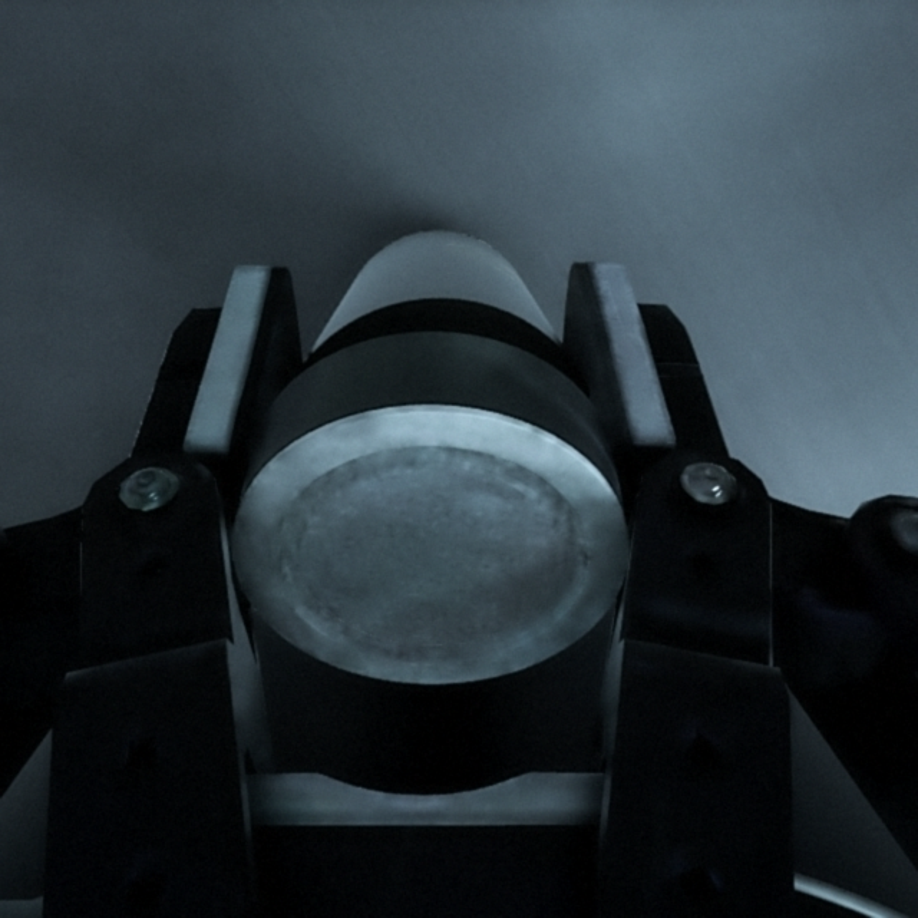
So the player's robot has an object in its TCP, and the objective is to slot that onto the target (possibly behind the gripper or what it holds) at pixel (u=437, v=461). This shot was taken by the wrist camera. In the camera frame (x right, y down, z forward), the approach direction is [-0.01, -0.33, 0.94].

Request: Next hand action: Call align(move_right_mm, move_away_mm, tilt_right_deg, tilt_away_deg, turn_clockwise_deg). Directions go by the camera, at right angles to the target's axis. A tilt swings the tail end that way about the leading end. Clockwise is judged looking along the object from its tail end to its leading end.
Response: align(0.4, 0.1, 0, -21, 0)
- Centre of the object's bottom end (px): x=432, y=483
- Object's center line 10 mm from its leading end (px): x=430, y=547
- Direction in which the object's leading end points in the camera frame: [0.00, -0.65, 0.76]
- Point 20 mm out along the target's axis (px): x=435, y=527
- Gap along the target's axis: 7.9 mm
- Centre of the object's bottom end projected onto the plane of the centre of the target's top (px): x=433, y=460
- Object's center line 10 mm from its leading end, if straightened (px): x=431, y=517
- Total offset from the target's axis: 0.4 mm
